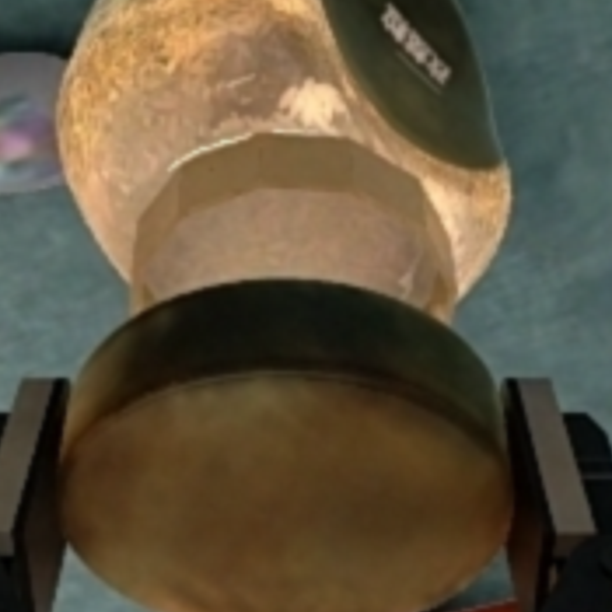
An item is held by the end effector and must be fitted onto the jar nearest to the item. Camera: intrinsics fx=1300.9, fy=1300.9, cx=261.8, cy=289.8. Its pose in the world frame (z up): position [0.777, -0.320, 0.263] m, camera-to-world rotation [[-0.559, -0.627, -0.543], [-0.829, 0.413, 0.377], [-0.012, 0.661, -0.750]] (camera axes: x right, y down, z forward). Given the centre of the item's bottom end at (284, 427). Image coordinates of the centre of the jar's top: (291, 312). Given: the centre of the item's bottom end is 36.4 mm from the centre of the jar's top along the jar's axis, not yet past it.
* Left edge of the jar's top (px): (128, 313)
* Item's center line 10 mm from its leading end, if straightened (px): (284, 477)
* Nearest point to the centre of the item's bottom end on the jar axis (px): (292, 468)
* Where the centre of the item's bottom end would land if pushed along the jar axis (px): (284, 271)
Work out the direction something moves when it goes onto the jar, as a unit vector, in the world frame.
[0.00, 0.00, -1.00]
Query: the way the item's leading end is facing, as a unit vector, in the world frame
[0.05, -0.04, -1.00]
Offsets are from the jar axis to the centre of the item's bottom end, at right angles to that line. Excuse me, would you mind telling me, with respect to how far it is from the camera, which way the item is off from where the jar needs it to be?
Too near the camera
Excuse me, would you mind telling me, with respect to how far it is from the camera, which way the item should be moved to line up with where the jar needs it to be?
Farther from the camera
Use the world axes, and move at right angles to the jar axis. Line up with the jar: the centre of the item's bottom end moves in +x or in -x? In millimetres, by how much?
8.7 mm -x
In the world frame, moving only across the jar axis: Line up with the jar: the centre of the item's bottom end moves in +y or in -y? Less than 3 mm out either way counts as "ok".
+y
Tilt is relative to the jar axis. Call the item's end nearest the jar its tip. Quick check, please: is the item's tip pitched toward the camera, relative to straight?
Yes
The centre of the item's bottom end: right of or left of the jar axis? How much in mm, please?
1.2 mm left
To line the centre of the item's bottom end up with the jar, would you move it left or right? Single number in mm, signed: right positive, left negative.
1.2
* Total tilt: 4°
